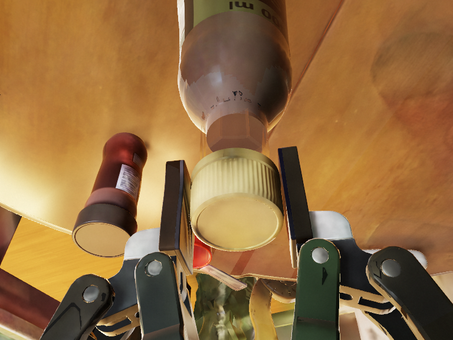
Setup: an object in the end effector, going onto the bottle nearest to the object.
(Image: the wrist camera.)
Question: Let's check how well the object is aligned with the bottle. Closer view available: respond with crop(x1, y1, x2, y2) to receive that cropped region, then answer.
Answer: crop(160, 80, 310, 230)
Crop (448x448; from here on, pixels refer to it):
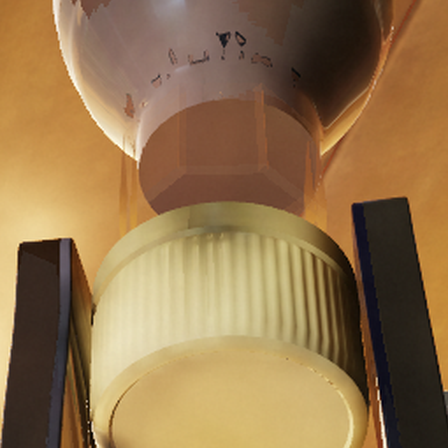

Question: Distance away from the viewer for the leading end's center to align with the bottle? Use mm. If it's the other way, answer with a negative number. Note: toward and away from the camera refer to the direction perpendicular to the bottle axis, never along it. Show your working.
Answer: Leading end at (224, 302), bottle at (223, 244)
Gap along the axis ≈ 7.5 mm
Pushed straight on, it lands at (224, 260)
Its miss has a component of 16.3 px away from the viewer
Scale that way ≈ 5.73 px/mm
Offset = 16.3 / 5.73 = 2.8 mm
So: -2.8
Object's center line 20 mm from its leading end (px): (228, 429)
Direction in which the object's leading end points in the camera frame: [0.00, -0.70, 0.72]
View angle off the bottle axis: 43 degrees
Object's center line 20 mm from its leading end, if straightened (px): (227, 428)
